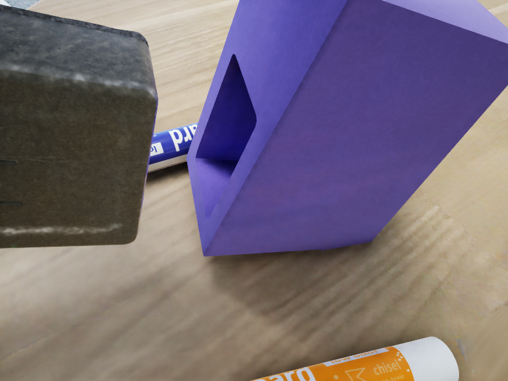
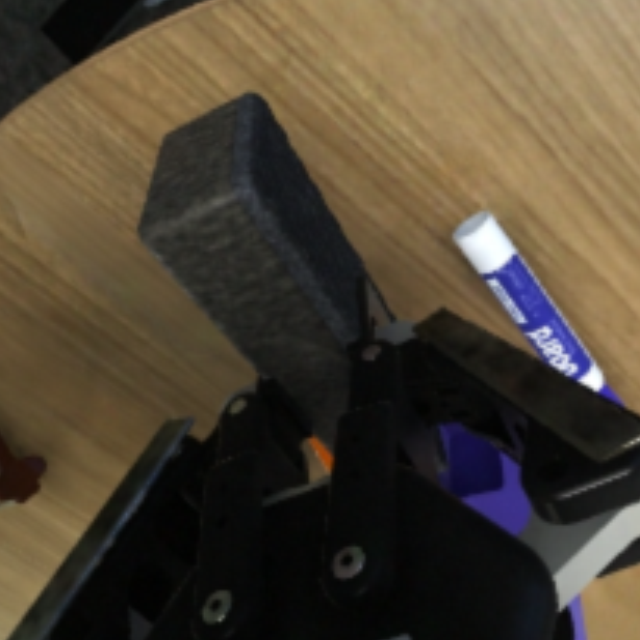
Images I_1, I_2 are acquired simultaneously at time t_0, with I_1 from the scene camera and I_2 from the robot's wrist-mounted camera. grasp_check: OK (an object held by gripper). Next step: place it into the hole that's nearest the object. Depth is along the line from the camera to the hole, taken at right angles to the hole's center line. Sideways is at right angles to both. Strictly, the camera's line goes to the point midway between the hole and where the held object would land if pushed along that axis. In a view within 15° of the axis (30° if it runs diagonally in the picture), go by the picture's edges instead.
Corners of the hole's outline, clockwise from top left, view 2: (418, 392), (491, 373), (505, 489), (420, 504)
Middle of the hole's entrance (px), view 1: (219, 143)
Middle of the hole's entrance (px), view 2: (457, 436)
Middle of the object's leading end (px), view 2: (399, 428)
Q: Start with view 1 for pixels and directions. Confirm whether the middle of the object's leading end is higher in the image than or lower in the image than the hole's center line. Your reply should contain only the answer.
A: Lower
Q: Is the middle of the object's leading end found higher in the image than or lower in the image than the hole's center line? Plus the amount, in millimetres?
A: Lower, 3 mm
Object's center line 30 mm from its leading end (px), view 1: (12, 135)
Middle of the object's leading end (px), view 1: (143, 146)
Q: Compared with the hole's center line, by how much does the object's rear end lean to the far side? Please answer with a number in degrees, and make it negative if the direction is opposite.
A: +1
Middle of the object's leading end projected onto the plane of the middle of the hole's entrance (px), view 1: (236, 153)
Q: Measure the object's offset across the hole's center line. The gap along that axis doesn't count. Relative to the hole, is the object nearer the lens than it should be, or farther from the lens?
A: Nearer
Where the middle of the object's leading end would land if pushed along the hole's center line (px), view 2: (427, 464)
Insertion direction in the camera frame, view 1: [0.90, 0.02, 0.43]
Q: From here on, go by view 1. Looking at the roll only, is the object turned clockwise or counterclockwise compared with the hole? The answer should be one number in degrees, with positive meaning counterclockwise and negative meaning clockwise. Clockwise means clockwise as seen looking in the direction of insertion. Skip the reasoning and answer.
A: +10
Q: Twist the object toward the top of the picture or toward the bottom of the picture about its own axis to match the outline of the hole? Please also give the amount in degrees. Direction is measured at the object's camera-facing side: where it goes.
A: Down, 10°
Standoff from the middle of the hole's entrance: 28 mm
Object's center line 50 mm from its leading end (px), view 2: (338, 344)
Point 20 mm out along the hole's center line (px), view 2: (439, 408)
